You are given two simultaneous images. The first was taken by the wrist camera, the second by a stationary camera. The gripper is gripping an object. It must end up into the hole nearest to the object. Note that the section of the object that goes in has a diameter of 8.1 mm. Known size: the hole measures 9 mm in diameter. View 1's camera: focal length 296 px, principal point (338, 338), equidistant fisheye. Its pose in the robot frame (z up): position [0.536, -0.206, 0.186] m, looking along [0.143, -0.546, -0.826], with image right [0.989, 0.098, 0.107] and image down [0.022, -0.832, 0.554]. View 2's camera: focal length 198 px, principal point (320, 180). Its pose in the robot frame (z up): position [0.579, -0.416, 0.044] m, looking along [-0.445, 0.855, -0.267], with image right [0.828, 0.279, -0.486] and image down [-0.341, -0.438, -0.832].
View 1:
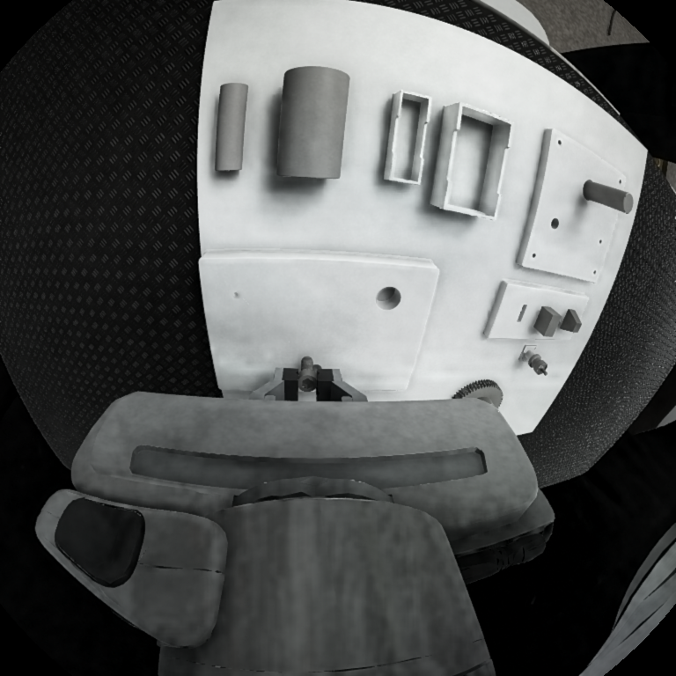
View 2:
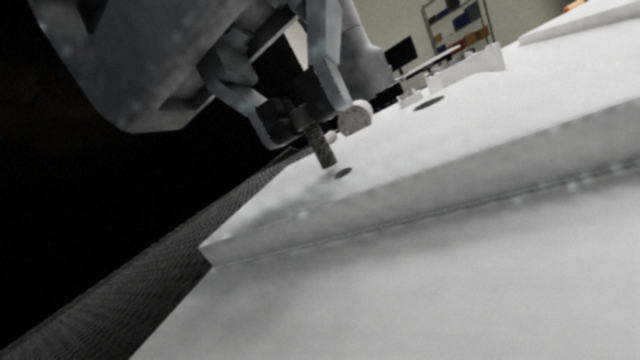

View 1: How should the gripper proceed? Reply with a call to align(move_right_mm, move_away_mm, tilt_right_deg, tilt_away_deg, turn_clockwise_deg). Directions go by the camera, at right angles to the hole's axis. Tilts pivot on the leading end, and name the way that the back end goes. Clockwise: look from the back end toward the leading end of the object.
align(5.8, 9.8, 1, 9, 0)
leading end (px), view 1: (307, 361)
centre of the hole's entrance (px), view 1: (315, 369)
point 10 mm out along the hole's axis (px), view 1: (316, 378)
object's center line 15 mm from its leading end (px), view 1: (307, 372)
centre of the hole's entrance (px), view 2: (341, 173)
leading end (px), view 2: (330, 165)
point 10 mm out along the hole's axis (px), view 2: (330, 151)
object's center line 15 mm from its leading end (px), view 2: (315, 136)
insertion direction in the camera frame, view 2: [0.49, 0.83, 0.27]
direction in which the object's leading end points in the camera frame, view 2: [0.46, 0.88, 0.12]
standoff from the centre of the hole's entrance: 2.4 mm
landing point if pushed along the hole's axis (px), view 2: (332, 170)
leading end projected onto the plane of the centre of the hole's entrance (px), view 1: (307, 359)
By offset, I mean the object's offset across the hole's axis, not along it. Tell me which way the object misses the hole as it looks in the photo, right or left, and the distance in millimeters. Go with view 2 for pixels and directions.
Left, 2.7 millimeters
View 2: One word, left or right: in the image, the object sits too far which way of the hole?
left
